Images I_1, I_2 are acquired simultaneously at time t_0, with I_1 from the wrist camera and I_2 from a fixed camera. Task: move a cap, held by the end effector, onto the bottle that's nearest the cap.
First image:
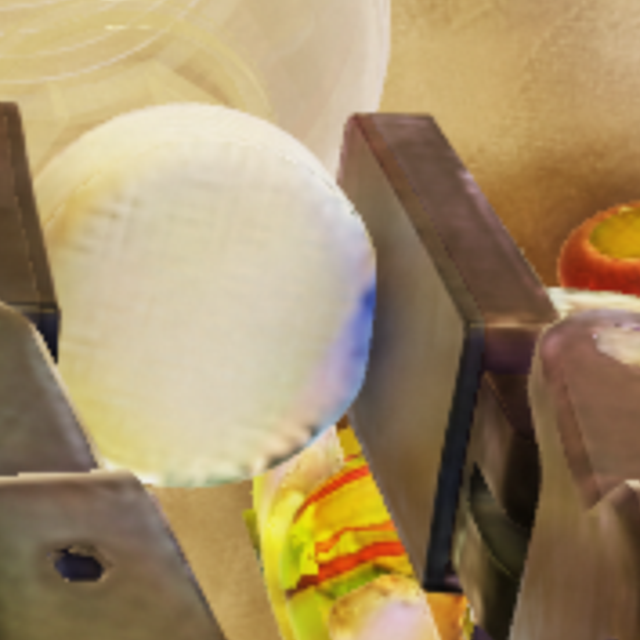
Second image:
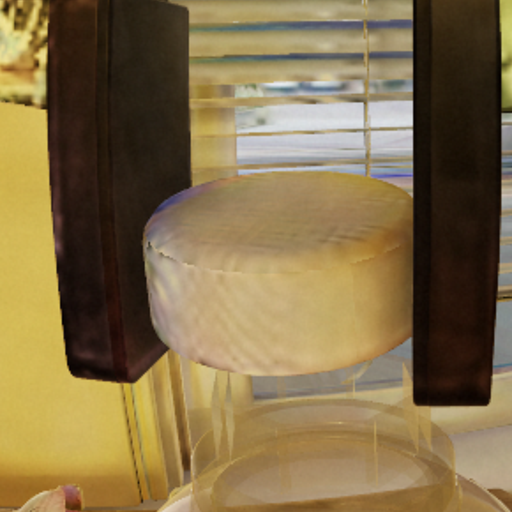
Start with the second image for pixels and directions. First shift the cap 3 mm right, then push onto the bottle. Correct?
Not yet. Swing the cap's tail end 9° farther from the camera, pivoting on its leading end. Then make that move, and slide it straight on.
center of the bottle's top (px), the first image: [129, 221]
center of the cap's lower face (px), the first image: [177, 277]
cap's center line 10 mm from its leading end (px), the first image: [198, 319]
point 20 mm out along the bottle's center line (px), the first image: [164, 337]
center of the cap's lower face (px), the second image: [290, 304]
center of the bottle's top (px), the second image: [319, 381]
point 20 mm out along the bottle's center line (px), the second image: [312, 196]
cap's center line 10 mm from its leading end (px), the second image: [283, 214]
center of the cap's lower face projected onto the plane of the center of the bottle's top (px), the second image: [294, 377]
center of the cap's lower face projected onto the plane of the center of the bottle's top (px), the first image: [162, 232]
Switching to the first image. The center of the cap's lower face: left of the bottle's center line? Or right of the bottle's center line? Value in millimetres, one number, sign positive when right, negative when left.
+2
